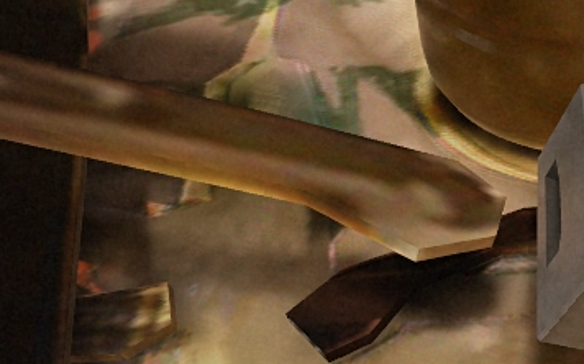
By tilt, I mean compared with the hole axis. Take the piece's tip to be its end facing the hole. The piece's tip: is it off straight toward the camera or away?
Toward, by 3°.
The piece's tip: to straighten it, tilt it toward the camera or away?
Away, by 3°.
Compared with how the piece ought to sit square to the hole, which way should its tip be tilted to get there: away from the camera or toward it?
Away from the camera
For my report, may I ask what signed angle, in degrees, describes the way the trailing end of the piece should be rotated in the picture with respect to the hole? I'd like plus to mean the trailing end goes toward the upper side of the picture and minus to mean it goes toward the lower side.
+4°
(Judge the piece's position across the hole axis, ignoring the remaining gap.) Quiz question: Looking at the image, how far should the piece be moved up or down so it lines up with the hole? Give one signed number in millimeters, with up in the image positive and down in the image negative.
+3.7 mm
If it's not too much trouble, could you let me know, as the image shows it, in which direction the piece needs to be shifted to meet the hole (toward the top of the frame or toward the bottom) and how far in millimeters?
Toward the top of the frame, 3.7 mm
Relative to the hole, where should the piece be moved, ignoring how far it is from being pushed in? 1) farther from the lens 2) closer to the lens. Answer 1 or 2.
1
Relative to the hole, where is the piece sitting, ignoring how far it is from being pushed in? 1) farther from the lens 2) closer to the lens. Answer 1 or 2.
2
